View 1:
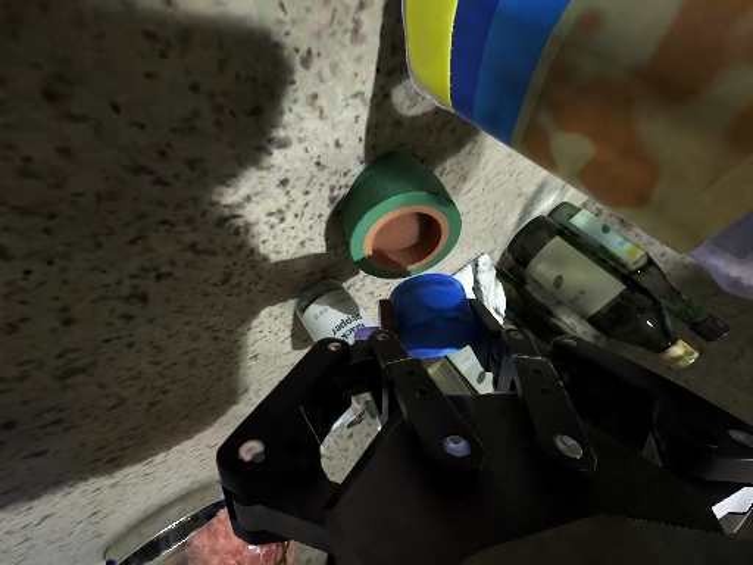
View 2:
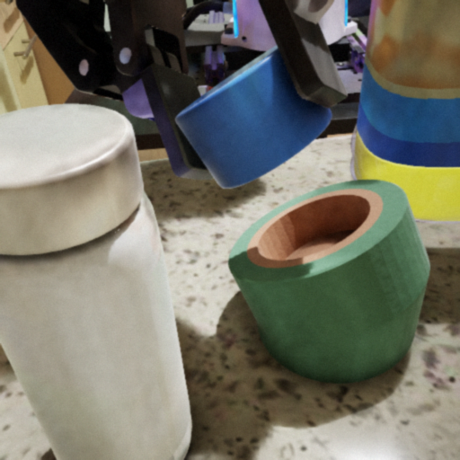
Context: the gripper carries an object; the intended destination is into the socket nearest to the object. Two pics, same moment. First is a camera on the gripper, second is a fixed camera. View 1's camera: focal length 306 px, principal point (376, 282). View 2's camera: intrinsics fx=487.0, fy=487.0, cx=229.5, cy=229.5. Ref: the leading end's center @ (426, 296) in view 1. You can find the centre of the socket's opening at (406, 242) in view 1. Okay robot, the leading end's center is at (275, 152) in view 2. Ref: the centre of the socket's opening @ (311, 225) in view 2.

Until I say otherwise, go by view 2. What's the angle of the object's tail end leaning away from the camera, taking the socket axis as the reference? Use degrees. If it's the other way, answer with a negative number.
2

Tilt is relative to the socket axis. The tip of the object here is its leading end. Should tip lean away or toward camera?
away

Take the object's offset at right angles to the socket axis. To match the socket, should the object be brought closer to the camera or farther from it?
Farther

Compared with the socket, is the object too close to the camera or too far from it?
Too close

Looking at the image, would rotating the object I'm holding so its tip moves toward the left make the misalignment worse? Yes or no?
No

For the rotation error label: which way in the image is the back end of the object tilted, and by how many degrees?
Left, 8°
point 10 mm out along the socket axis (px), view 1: (411, 254)
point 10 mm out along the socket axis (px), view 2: (301, 201)
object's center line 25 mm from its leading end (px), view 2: (232, 83)
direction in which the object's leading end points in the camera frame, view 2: [0.55, 0.78, 0.29]
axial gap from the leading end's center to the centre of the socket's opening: 33.2 mm
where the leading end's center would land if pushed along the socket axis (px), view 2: (313, 238)
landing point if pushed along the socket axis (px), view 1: (409, 254)
